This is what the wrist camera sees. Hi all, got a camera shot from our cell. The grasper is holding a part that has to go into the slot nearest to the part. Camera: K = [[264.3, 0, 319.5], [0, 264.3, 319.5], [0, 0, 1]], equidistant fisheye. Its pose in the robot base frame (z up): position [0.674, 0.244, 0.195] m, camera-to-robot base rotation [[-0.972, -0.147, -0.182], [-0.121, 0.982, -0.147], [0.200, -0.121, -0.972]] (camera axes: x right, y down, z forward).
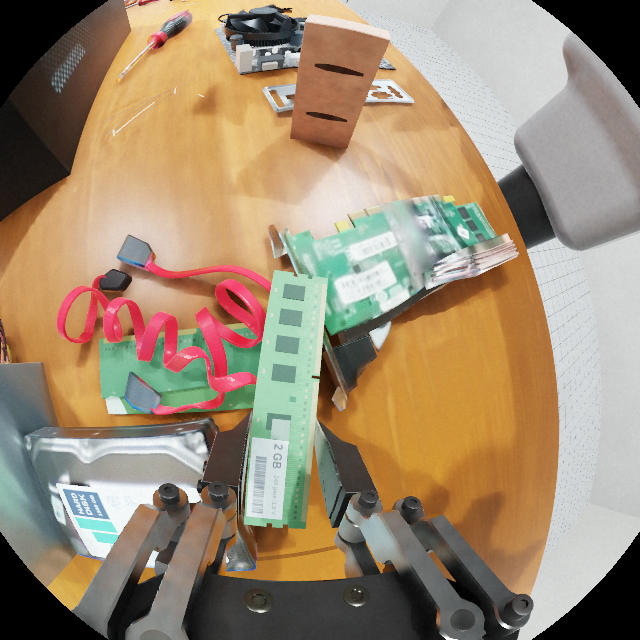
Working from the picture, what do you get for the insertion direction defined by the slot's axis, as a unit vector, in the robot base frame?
[0.00, -1.00, 0.00]
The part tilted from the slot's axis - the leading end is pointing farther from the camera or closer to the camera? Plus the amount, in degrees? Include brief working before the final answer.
If it were straight, the part would be seen about 72° from end-on
It's seen about 61° from end-on
Its back end leans 72 - 61 = 11° closer to the camera, so its leading end points farther from the camera
So: Farther, 11°
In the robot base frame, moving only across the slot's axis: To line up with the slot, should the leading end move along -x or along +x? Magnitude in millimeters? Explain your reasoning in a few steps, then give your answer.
Move right ≈ -0.8 mm, along [-1.00, 0.00, 0.09]
Move farther from the camera ≈ -0.1 mm, along [-0.09, 0.00, -1.00]
x: -0.8 × -1.0 + -0.1 × -0.09 = 0.8 mm
So: +x, 0.8 mm
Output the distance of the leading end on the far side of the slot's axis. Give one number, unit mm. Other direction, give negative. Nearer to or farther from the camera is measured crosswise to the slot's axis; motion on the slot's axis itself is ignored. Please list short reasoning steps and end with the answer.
Leading end at [301, 274], slot at [326, 116]
Gap along the axis ≈ 135.6 mm
Pushed straight in, it lands at [327, 117]
Its miss has a component of 0.1 px farther from the camera
Scale that way ≈ 0.92 px/mm
Offset = 0.1 / 0.92 = 0.1 mm
So: 0.1
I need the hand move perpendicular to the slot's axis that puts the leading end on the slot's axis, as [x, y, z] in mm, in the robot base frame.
[0.8, 0.0, 0.0]
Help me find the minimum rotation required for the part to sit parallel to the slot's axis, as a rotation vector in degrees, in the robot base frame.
[-12, 0, 1]
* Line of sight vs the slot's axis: 38°
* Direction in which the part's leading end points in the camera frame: [0.10, -0.93, 0.34]
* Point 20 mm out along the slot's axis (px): [323, 131]
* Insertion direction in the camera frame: [0.12, -0.98, 0.15]
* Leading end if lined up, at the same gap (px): [299, 273]
